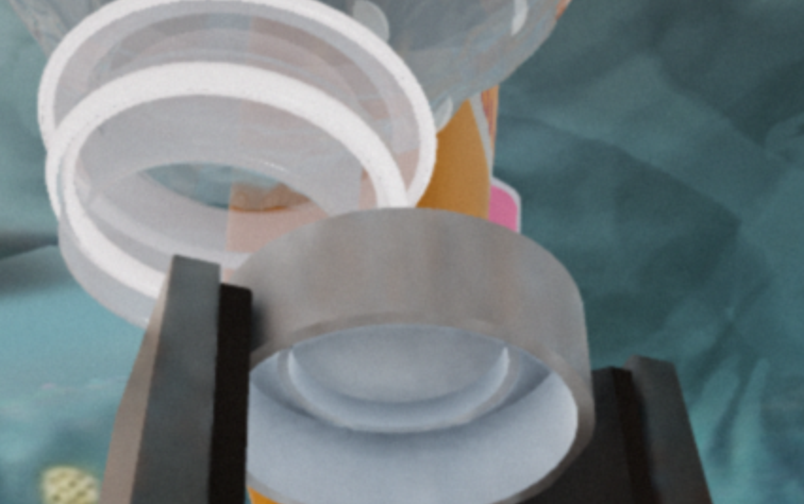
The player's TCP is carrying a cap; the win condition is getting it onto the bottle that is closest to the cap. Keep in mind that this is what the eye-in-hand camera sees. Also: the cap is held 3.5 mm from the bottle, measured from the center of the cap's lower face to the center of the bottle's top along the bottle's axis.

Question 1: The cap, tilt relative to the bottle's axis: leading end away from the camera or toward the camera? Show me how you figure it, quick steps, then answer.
If it were straight, the cap would be seen about 53° from end-on
It's seen about 52° from end-on
Its rear end leans 53 - 52 = 1° toward the camera, so its leading end points away from the camera
So: away
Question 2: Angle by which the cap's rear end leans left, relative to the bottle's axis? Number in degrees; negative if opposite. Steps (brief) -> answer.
Leading end at (396, 323)
10 mm back along its center line: (398, 411)
If it were straight, that would be at (389, 412)
The difference has a component of 8.6 px right
At about 11.16 px/mm, that's 8.6 / 11.16 = 0.8 mm
Its rear end leans asin(0.8 / 10) = 5° that way, so its leading end points left
So: -5
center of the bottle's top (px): (214, 257)
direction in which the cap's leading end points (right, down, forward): [0.05, -0.82, 0.57]
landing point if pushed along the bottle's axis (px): (399, 293)
